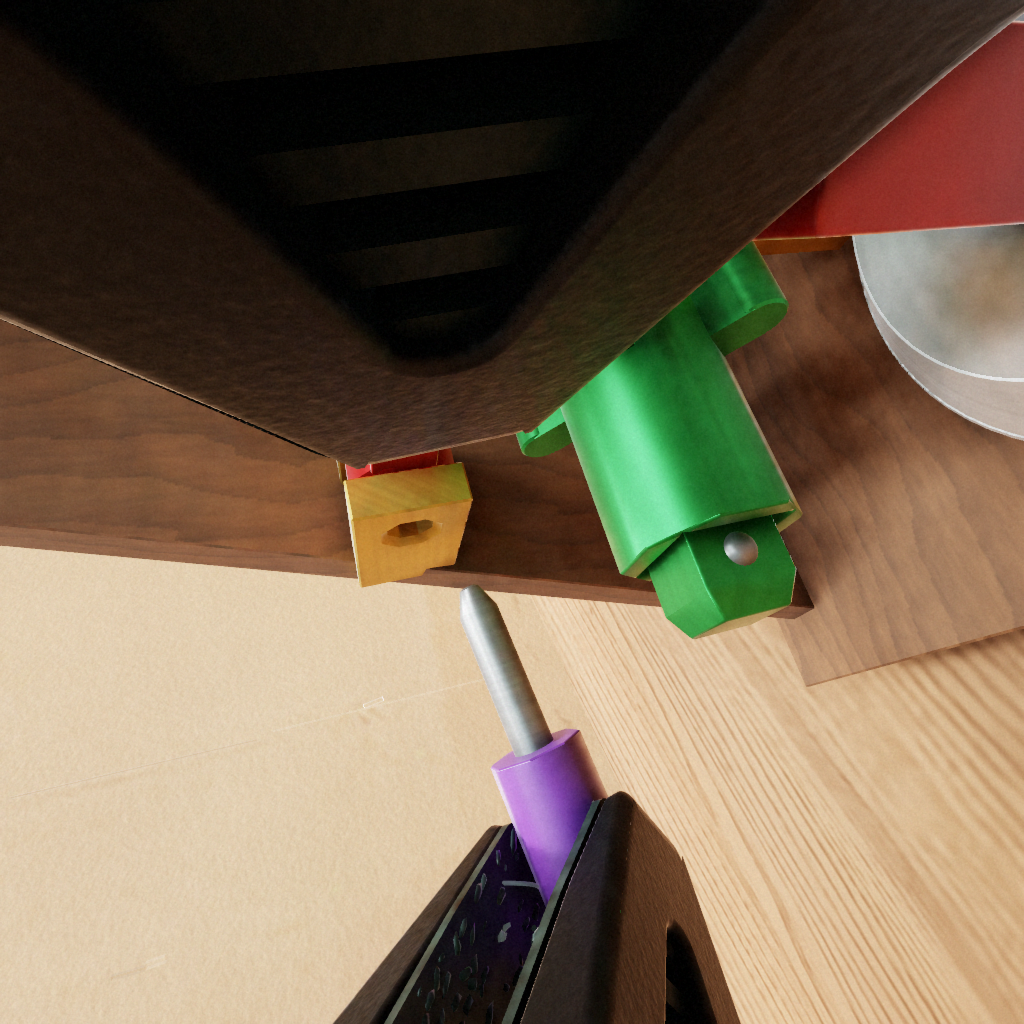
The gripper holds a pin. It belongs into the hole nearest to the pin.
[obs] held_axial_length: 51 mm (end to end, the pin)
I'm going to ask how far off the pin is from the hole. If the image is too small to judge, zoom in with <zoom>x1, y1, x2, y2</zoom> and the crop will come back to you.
<zoom>250, 420, 620, 790</zoom>
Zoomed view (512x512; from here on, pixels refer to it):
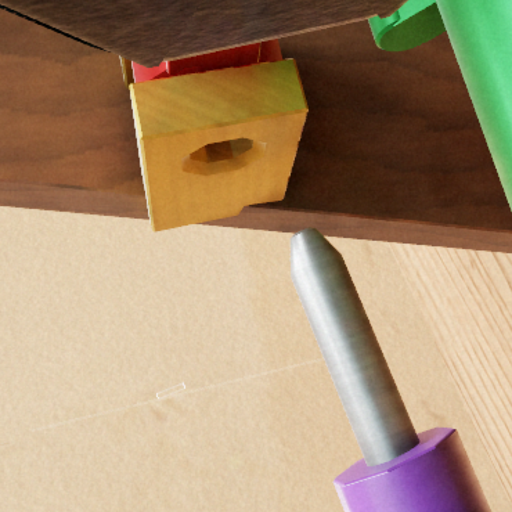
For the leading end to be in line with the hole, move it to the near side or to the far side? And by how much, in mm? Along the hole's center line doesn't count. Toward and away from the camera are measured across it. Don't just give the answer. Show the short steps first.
Leading end at x=302, y=231, hole at x=224, y=156
Gap along the axis ≈ 7.0 mm
Pushed straight in, it lands at x=287, y=173
Its miss has a component of 30.9 px to the far side
Scale that way ≈ 3.34 px/mm
Offset = 30.9 / 3.34 = 9.3 mm
Answer: Near side, 9.3 mm
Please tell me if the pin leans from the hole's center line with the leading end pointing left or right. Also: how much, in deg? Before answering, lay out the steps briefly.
Leading end at x=302, y=231
20 mm back along its center line: x=374, y=407
If it were straight, that would be at x=350, y=416
The difference has a component of 27.8 px right
At about 9.75 px/mm, that's 27.8 / 9.75 = 2.9 mm
Its back end leans asin(2.9 / 20) = 8° that way, so its leading end points left
Answer: Left, 8 deg
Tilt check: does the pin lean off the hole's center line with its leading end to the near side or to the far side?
Near side
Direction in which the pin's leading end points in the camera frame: [-0.39, -0.90, 0.18]
